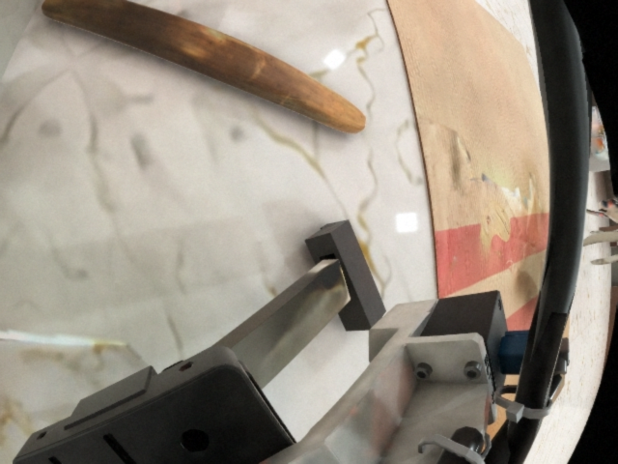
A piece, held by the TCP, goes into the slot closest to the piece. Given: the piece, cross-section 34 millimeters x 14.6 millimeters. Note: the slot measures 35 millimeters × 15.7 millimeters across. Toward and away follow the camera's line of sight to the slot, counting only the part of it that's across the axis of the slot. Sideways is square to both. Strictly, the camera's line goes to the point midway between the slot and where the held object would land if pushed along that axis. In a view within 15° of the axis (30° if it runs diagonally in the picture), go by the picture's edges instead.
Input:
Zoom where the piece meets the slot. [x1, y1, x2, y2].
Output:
[230, 190, 450, 410]
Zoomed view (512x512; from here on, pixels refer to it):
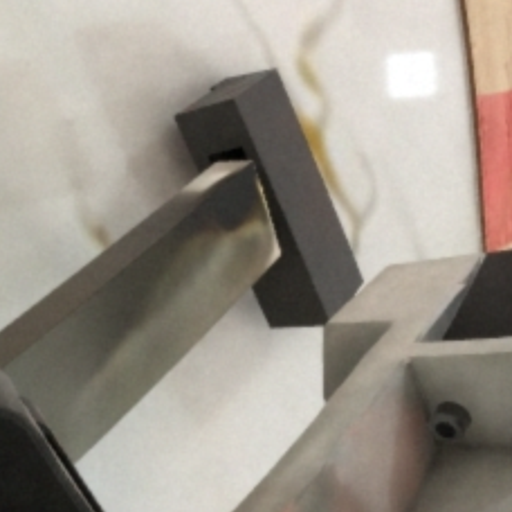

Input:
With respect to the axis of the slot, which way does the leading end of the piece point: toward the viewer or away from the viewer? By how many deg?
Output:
toward, 1.3°

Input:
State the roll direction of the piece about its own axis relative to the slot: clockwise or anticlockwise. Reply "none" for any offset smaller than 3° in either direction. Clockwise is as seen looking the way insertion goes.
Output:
clockwise

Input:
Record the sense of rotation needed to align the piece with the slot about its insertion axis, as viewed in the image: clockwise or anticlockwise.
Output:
anticlockwise

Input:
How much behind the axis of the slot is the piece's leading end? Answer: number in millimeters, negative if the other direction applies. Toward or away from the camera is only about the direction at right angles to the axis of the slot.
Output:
-11.4

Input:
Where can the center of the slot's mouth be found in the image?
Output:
(244, 196)

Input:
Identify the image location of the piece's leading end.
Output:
(249, 208)

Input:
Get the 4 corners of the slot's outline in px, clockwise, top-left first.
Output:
(207, 155), (241, 146), (281, 237), (246, 242)

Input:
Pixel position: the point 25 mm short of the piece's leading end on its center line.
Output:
(206, 248)

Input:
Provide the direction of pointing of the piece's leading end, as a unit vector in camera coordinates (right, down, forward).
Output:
[0.58, -0.37, 0.72]

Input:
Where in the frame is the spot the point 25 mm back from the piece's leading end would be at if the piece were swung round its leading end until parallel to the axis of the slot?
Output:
(207, 247)

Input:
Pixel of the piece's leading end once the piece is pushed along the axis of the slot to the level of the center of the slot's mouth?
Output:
(270, 188)
